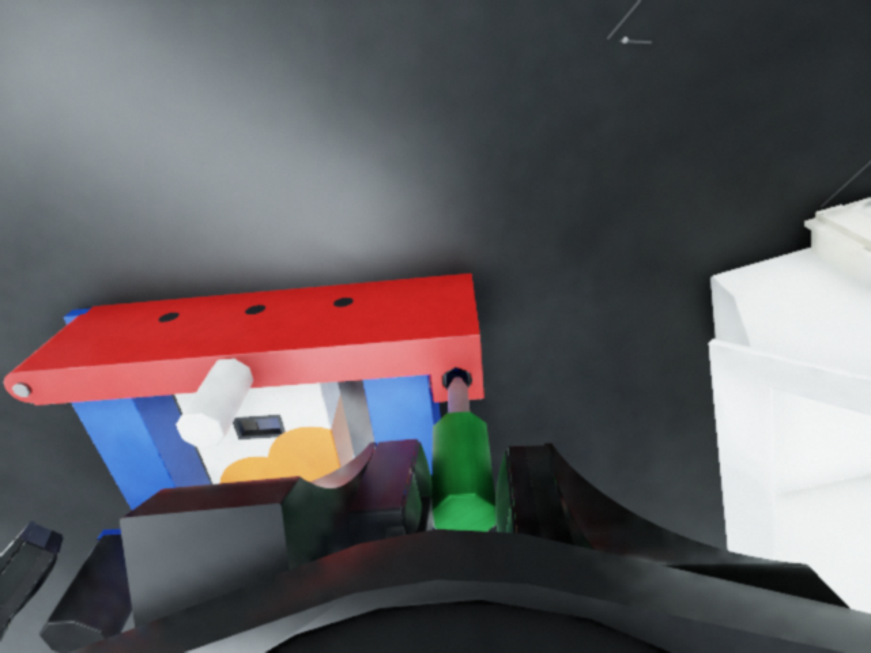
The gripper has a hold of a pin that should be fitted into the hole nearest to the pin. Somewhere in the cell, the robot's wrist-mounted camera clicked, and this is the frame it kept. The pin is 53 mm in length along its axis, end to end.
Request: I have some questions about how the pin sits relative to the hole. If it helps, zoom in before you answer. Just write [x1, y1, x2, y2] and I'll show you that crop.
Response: [390, 330, 530, 470]
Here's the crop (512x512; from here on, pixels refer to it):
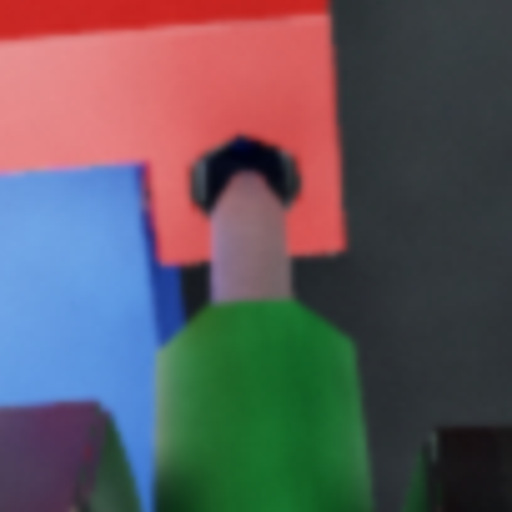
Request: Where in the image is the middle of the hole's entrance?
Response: (244, 186)
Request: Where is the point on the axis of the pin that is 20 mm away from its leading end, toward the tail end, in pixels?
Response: (254, 337)
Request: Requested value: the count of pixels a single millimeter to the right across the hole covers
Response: 11.9
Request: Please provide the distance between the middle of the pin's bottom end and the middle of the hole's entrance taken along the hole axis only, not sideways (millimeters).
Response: 2.0
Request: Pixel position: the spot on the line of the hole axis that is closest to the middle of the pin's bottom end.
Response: (245, 200)
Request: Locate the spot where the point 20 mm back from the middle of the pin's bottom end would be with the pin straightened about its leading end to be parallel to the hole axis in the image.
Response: (256, 347)
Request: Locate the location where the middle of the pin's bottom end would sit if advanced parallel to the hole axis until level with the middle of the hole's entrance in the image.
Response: (246, 169)
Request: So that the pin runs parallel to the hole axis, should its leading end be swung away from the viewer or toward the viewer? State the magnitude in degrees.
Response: 3° toward
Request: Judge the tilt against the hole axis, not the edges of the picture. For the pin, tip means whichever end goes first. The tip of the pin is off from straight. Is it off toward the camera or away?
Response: away
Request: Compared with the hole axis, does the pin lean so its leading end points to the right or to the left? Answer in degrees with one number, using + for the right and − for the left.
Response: 0
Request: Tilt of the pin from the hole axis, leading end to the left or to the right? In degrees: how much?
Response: 0°
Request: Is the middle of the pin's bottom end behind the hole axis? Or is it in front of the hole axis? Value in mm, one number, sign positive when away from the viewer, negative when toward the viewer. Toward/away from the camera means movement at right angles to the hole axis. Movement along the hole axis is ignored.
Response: -1.7
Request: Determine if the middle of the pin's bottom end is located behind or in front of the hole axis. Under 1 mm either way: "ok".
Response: In front
